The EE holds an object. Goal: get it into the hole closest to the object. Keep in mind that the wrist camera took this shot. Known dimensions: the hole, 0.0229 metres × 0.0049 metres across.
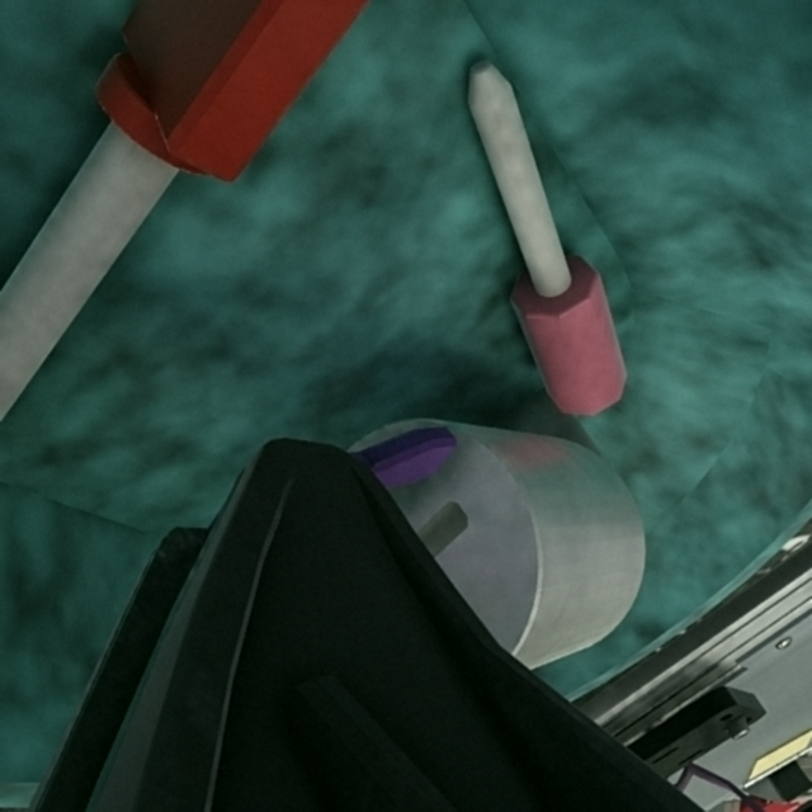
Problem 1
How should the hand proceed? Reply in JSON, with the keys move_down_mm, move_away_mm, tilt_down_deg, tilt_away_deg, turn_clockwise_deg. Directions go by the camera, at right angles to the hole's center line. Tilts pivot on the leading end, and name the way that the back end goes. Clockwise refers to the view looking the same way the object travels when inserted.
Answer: {"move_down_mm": 10.7, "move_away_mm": 2.6, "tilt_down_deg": -6, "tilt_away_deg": -1, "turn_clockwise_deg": 5}

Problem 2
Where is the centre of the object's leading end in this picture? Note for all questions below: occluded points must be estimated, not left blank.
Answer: [411, 485]

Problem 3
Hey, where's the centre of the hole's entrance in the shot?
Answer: [412, 557]

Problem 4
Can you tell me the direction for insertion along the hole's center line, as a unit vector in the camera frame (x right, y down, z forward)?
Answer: [0.55, 0.09, 0.83]

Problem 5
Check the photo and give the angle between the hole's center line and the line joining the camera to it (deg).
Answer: 33

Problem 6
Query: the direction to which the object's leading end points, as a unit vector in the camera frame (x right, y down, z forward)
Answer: [0.55, -0.01, 0.83]

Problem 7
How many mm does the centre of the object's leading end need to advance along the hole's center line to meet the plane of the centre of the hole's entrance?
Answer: 3.4 mm

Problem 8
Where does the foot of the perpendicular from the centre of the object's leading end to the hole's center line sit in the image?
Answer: [399, 558]

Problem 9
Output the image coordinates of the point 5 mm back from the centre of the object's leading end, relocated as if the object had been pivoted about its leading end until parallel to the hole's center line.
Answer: [392, 485]

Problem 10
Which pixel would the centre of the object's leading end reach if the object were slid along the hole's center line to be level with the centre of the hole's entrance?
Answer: [423, 486]

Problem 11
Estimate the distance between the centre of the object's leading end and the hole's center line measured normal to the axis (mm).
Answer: 11.0
